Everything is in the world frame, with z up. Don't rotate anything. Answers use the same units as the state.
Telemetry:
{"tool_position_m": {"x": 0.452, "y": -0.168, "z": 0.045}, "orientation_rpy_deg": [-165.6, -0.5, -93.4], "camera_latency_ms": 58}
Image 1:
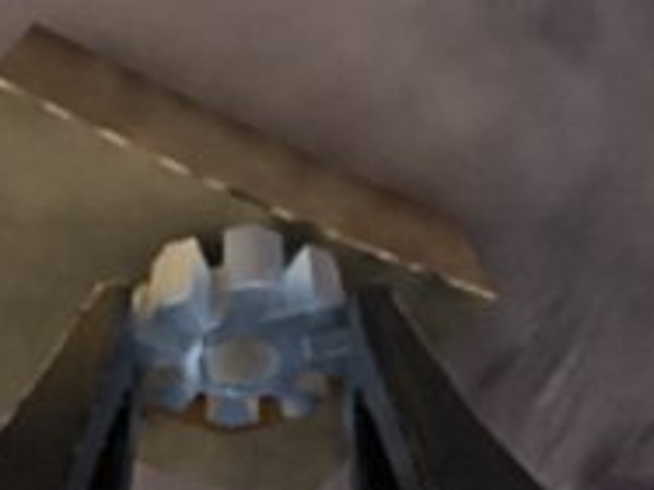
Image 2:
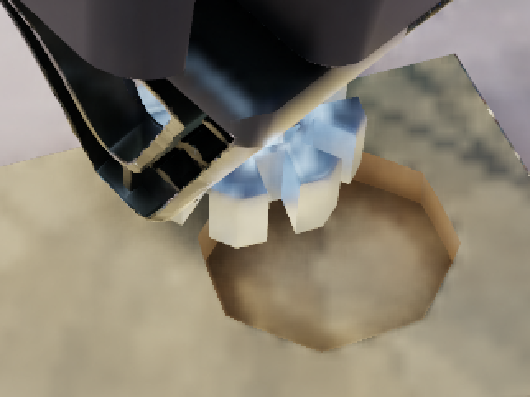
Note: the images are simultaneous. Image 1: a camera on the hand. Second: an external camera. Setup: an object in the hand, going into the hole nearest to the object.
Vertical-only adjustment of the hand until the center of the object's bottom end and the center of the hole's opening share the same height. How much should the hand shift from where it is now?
{"x": 0.000, "y": 0.000, "z": -0.004}
